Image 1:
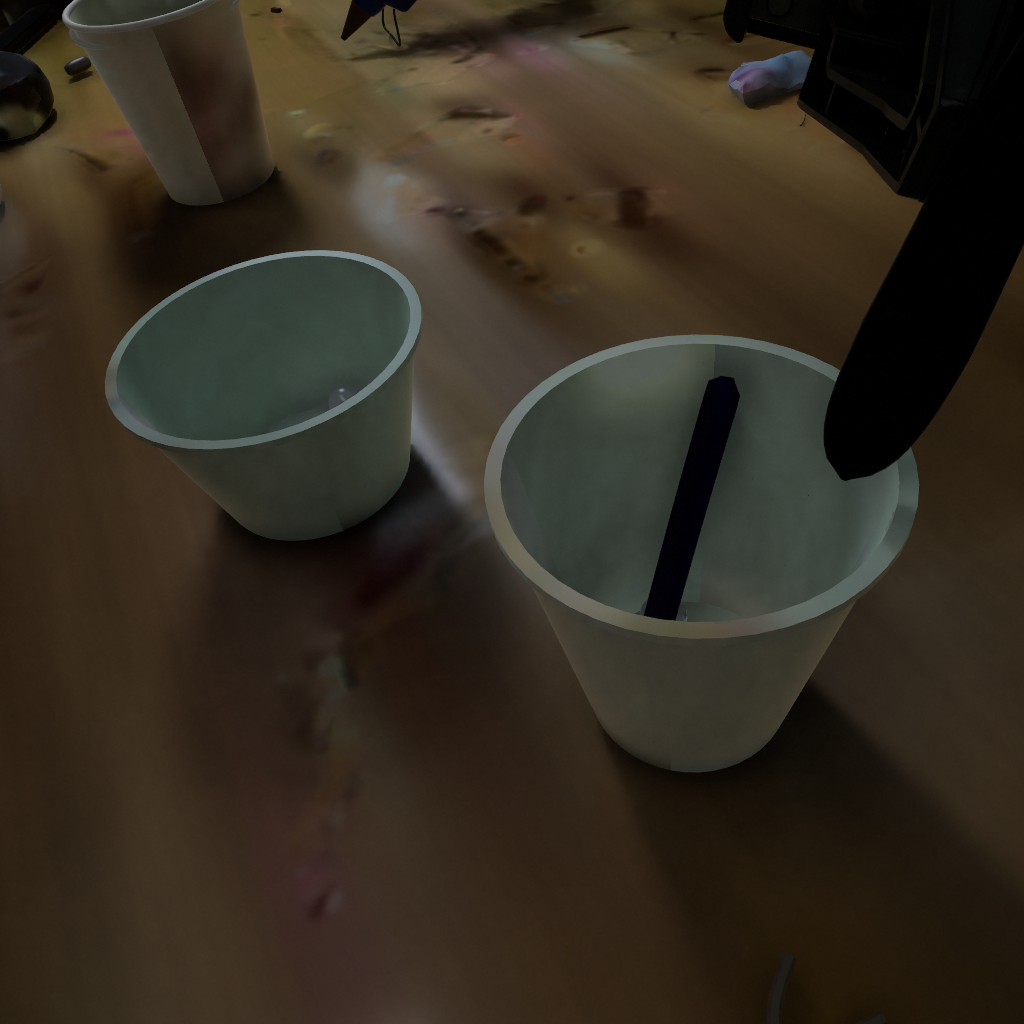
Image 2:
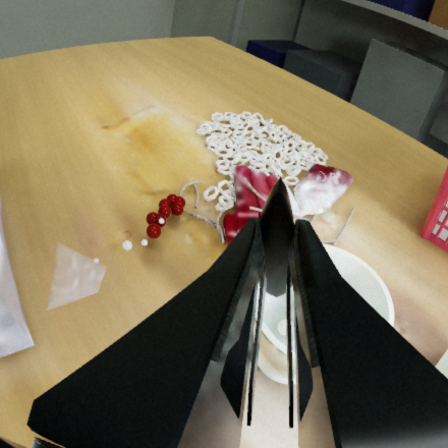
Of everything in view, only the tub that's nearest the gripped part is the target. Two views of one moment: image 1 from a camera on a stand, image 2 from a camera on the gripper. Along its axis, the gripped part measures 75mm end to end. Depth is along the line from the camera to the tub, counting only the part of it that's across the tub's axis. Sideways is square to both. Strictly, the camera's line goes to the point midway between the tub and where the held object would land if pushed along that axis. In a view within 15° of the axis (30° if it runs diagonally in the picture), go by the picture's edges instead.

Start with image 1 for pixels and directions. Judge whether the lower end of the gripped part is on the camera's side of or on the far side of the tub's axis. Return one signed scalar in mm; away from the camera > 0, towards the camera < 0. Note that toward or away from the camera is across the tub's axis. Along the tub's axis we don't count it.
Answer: -2
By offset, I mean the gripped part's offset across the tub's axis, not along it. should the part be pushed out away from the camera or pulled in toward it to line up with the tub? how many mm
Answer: pushed out away from the camera, 2 mm
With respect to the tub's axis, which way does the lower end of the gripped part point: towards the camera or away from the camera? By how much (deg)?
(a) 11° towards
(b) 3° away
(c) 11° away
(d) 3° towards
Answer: a
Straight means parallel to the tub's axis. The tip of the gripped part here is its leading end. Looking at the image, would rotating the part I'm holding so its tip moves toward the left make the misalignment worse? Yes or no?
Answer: Yes
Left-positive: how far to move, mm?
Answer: 25 mm
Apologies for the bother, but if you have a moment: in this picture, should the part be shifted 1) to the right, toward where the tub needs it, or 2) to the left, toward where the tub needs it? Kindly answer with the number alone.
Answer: 2
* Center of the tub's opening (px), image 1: (691, 462)
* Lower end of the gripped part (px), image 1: (846, 471)
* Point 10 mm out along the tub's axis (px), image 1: (692, 420)
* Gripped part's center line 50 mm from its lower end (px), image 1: (997, 169)
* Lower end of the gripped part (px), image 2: (276, 291)
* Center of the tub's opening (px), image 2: (326, 298)
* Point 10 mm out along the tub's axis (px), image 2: (333, 287)
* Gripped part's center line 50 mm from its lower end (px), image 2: (276, 235)
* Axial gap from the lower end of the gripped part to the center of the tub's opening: 3 mm
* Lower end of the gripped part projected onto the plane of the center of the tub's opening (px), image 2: (275, 294)
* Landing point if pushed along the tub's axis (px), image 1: (843, 483)
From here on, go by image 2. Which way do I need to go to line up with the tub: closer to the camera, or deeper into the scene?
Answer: Deeper into the scene.
